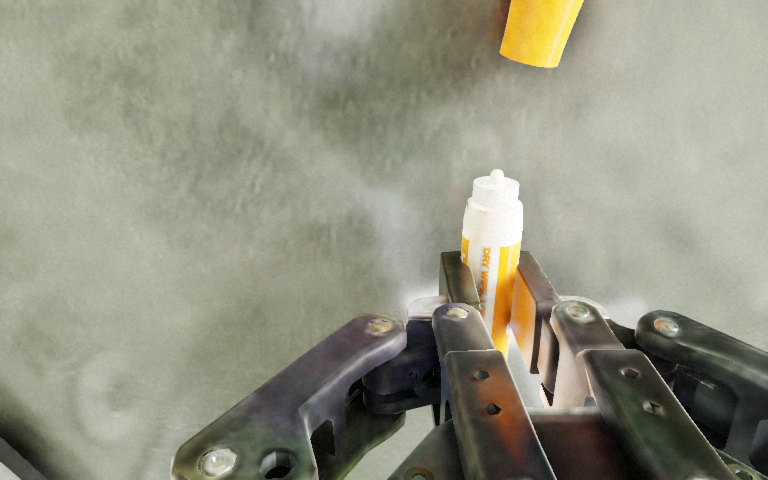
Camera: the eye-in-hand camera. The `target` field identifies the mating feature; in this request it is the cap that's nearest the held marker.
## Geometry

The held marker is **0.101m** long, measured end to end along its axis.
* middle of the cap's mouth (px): (528, 58)
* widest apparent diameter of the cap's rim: 54 px
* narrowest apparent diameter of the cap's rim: 10 px
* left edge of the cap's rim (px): (502, 52)
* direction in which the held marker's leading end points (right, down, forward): [0.00, -0.91, -0.41]
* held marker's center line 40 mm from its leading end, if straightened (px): (462, 282)
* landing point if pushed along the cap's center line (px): (529, 64)

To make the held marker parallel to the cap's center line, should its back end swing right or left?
left

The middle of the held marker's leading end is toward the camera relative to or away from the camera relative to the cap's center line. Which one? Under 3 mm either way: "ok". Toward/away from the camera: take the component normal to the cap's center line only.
toward

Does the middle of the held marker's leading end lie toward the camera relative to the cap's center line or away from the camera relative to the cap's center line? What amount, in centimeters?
toward, 0.73 cm

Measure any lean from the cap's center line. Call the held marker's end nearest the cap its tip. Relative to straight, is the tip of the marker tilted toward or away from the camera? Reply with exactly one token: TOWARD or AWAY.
AWAY

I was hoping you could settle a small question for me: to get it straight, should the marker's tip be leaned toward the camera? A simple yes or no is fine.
Yes
